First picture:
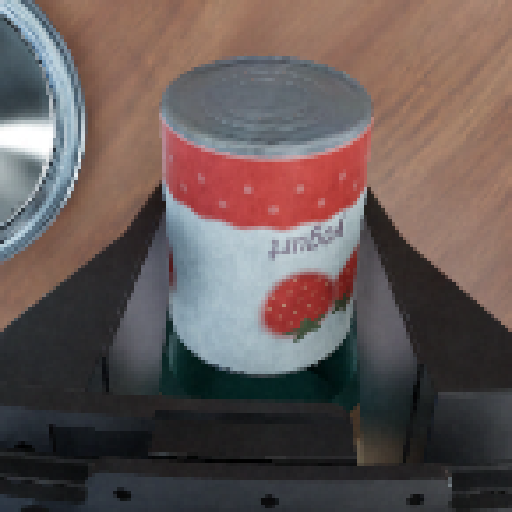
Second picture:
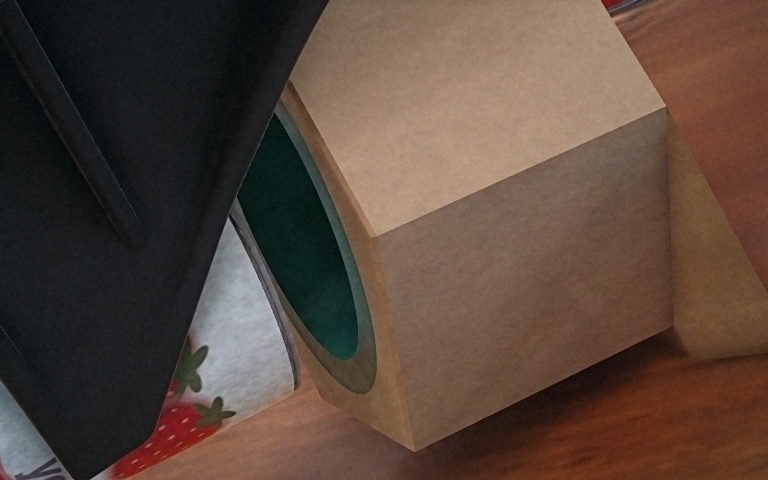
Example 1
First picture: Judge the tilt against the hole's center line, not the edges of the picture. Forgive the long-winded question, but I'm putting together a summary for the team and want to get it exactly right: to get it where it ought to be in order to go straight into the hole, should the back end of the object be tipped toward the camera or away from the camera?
Toward

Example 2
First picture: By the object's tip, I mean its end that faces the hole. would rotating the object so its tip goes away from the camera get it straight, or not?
yes

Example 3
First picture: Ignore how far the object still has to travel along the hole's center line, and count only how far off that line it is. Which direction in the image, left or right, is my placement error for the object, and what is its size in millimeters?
Left, 1 mm

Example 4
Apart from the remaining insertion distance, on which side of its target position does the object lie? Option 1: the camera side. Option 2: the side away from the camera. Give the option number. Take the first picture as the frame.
2

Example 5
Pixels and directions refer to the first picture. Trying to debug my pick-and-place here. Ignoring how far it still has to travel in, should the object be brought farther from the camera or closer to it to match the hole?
Closer

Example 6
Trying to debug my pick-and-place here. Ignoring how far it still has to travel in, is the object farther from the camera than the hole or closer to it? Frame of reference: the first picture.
Farther
